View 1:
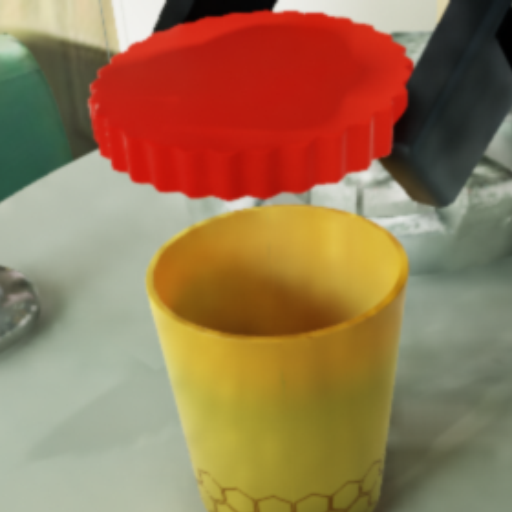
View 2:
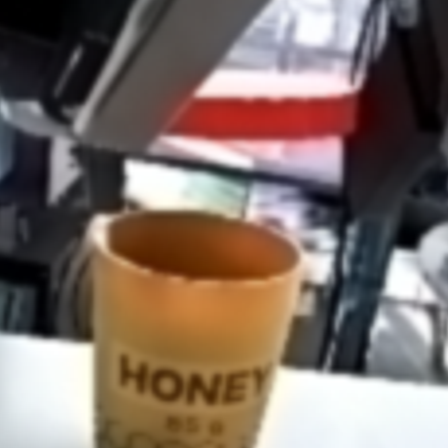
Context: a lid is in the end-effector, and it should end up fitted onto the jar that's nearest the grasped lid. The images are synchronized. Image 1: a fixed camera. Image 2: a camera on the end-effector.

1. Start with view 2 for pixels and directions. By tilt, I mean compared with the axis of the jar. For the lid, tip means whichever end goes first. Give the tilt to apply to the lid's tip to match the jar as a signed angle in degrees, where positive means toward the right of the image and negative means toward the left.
-6°
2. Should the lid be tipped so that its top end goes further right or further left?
right
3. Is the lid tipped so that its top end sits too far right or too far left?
left
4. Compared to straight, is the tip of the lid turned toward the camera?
Yes
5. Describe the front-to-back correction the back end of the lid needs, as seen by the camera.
Leaning toward the camera
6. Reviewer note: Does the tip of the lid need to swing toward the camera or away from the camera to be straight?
The tip needs to swing 3° away from the camera.
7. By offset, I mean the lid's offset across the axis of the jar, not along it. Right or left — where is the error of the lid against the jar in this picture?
Right
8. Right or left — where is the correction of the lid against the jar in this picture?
Left
